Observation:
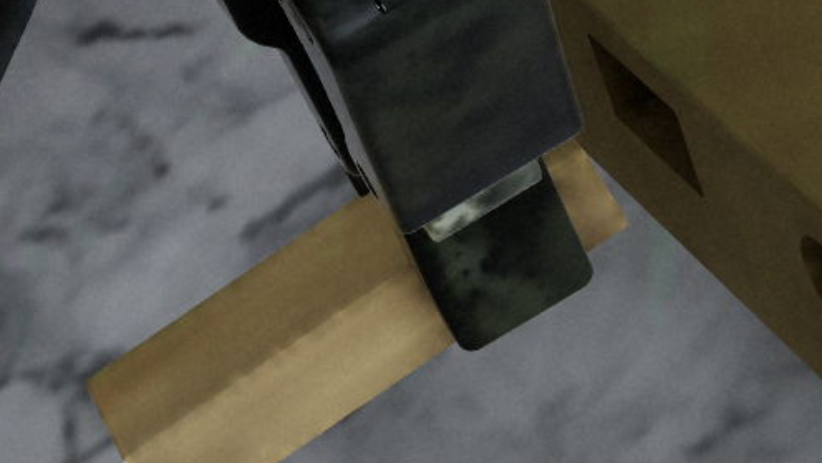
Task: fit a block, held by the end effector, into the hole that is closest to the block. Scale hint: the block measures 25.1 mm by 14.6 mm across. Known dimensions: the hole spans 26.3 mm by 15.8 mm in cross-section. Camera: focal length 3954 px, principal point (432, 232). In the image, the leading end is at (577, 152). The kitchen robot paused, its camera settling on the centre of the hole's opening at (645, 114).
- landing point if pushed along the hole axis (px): (638, 117)
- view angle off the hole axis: 76°
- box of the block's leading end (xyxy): [525, 80, 631, 225]
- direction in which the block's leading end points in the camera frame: [0.83, -0.56, 0.02]

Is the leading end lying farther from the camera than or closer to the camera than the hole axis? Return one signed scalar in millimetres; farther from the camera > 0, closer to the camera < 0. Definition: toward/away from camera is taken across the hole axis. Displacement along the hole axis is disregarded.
4

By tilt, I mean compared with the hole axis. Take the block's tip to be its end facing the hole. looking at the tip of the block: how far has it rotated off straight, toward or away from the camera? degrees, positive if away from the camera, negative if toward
-9°

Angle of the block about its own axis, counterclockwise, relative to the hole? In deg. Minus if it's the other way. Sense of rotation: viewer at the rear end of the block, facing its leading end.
9

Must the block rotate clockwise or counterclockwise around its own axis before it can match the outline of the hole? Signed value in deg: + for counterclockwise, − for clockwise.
-9
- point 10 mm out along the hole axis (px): (584, 149)
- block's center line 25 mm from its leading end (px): (429, 252)
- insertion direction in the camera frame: [0.85, -0.49, 0.19]

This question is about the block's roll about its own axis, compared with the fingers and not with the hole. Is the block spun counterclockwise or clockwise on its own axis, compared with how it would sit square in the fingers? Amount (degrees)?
11° counterclockwise

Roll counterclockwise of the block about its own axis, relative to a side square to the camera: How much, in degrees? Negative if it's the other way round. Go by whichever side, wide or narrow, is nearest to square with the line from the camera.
-29
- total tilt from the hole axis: 10°
